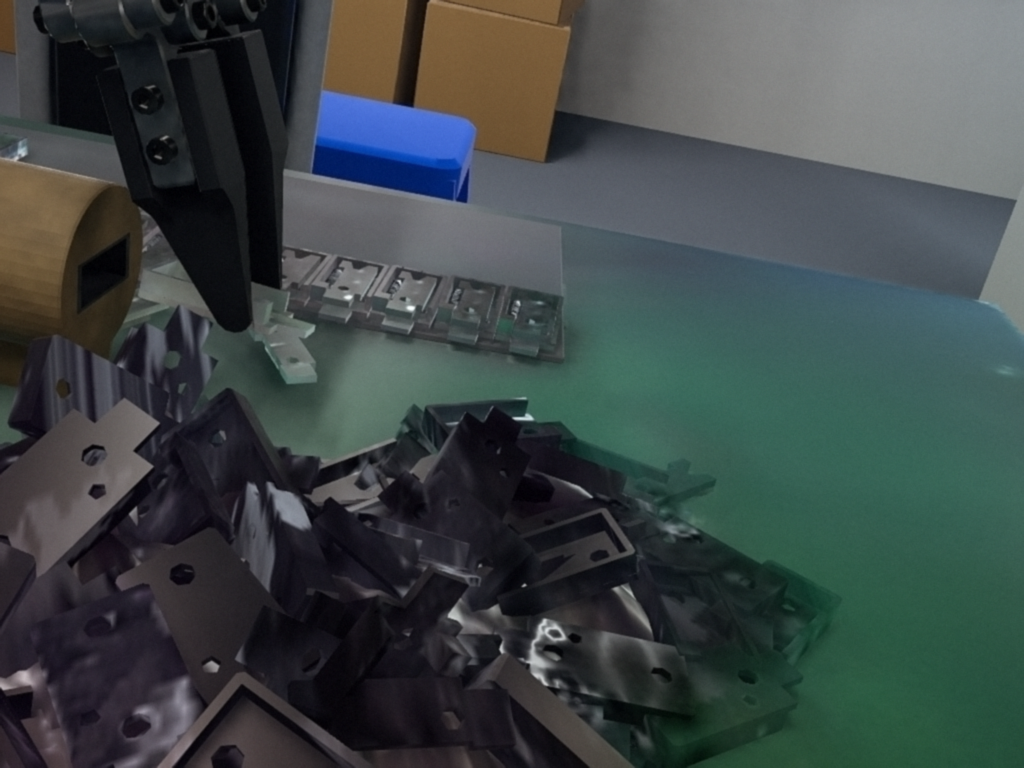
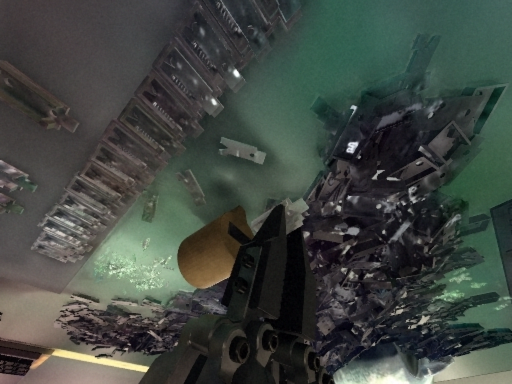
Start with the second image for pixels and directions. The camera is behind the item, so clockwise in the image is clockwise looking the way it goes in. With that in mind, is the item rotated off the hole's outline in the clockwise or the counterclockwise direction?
It's rotated off in the clockwise direction.

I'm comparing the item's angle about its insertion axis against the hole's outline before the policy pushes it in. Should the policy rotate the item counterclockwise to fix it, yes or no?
Yes.

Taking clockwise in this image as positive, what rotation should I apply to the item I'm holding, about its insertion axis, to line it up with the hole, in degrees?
-11°

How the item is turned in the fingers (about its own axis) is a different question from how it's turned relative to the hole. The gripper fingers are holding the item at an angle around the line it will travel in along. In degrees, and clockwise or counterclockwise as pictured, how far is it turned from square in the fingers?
11 degrees, clockwise

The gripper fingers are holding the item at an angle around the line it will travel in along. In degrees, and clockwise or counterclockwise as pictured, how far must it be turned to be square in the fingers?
11 degrees, counterclockwise

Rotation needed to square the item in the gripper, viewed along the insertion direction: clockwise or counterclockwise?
Counterclockwise

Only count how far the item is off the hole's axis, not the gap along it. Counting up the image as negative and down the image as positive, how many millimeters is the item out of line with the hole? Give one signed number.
+4 mm

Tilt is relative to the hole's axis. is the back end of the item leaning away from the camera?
yes

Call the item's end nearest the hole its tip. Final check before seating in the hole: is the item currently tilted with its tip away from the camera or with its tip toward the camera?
It is tilted with its tip 3° toward the camera.

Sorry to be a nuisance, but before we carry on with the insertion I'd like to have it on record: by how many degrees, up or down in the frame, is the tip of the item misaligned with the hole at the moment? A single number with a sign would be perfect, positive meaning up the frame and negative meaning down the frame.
-3°

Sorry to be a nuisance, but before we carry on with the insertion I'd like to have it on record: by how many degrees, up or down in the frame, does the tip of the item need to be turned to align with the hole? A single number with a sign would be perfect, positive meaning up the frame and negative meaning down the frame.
+3°

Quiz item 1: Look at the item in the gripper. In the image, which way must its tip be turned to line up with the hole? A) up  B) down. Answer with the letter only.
A
